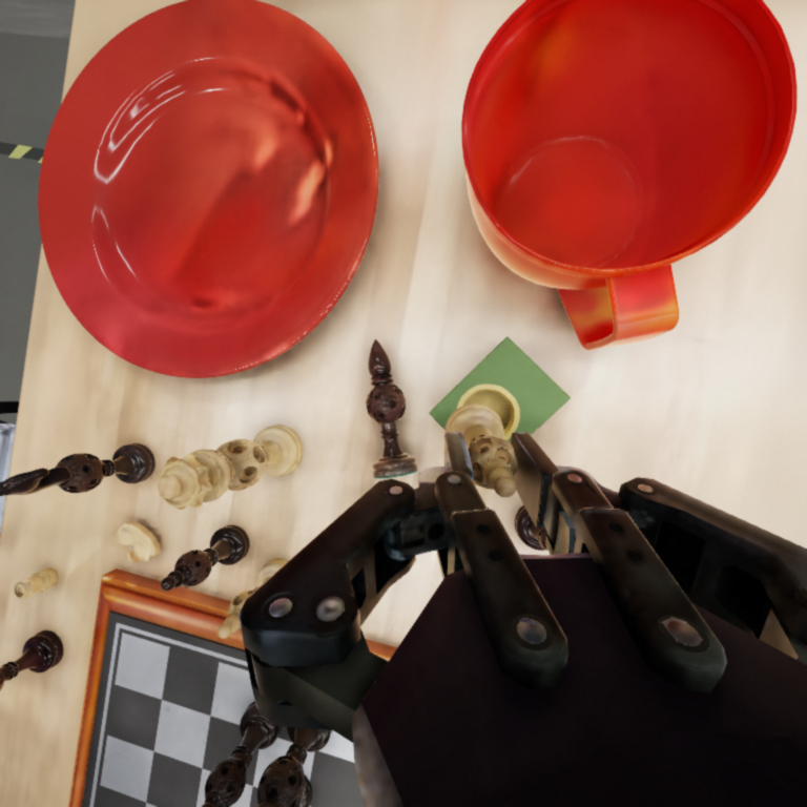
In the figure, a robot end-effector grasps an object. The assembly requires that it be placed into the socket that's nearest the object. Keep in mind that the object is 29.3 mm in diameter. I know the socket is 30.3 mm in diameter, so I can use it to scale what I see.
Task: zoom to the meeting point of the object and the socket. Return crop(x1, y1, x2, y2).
crop(380, 350, 570, 540)
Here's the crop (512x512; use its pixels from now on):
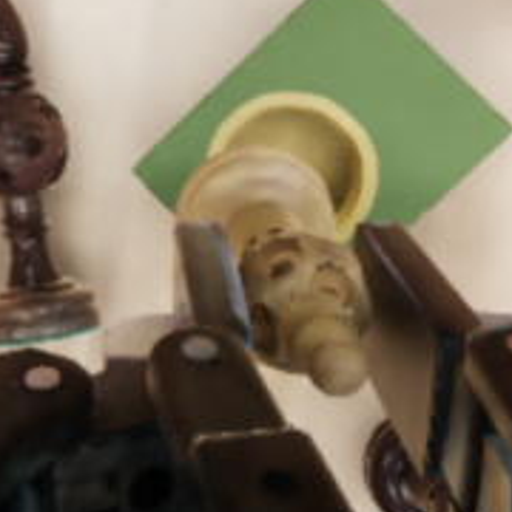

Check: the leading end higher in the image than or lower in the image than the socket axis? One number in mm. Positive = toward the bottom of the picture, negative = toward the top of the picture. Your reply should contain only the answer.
6.8

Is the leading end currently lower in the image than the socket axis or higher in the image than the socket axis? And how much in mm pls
lower, 6.8 mm

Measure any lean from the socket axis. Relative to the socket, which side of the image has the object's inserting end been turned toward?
Left

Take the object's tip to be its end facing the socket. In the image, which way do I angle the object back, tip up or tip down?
Tip down

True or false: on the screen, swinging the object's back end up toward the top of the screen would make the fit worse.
False

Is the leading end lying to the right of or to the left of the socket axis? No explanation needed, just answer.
left

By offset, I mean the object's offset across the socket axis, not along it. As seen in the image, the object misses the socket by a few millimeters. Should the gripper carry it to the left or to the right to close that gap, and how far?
To the right, 9.0 mm

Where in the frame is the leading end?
(251, 217)

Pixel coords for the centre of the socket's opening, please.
(290, 175)

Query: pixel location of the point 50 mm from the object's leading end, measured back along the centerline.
(312, 329)

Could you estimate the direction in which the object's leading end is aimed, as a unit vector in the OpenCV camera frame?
[0.01, -0.25, 0.97]

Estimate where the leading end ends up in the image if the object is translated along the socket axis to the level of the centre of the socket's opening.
(247, 205)

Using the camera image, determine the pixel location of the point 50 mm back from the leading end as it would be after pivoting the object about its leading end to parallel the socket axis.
(261, 248)

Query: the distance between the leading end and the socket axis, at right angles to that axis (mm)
11.3 mm
